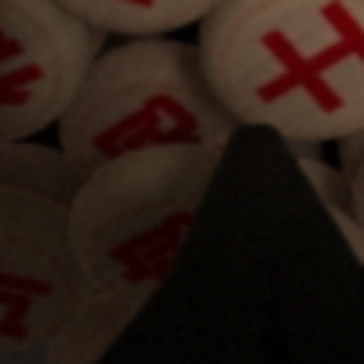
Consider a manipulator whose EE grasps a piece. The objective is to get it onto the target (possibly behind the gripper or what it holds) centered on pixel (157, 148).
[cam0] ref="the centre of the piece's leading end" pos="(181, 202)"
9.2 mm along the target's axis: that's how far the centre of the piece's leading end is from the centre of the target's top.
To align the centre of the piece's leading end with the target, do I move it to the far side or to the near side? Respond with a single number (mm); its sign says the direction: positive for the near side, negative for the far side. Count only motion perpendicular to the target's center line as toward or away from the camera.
0
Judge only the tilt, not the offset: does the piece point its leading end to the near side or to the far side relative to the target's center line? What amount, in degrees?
Near side, 8°
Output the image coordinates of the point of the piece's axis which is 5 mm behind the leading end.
(180, 236)
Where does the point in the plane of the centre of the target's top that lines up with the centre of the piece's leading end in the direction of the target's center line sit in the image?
(184, 151)
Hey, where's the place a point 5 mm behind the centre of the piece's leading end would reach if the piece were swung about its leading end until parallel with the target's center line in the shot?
(180, 232)
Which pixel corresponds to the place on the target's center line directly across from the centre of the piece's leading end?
(153, 199)
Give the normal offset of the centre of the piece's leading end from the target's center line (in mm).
4 mm
